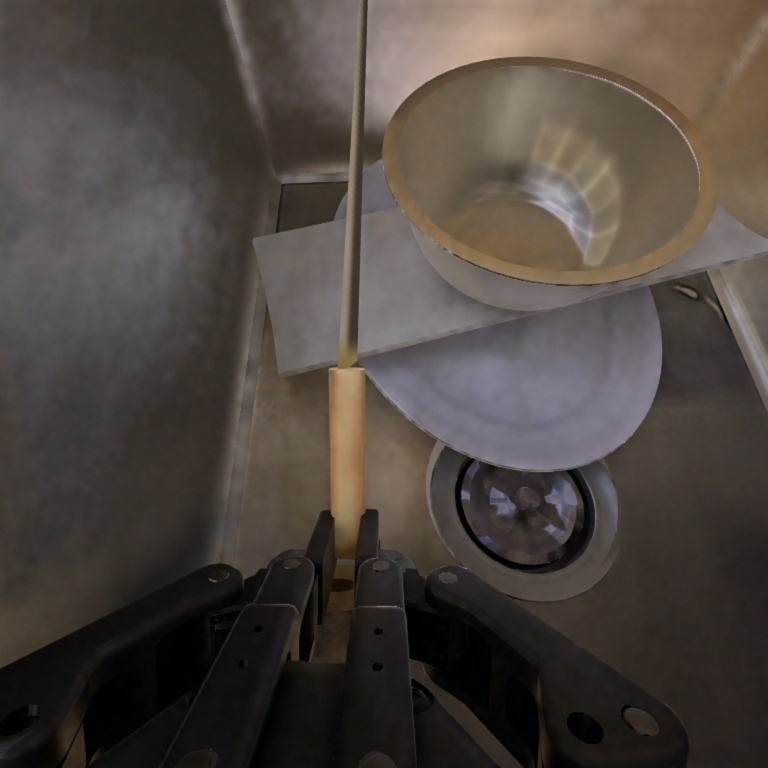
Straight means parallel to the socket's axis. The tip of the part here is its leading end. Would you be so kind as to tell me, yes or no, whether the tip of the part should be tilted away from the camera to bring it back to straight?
No

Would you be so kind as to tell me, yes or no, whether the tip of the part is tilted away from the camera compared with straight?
Yes

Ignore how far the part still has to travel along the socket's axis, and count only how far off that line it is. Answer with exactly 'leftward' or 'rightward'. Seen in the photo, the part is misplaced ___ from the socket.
rightward

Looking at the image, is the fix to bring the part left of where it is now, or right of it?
The fix is to bring it left.

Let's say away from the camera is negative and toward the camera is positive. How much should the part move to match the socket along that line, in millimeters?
+2.7 mm

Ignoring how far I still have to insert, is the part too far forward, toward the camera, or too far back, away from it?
It's too far back.

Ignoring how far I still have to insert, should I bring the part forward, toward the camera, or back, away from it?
I should bring it forward.
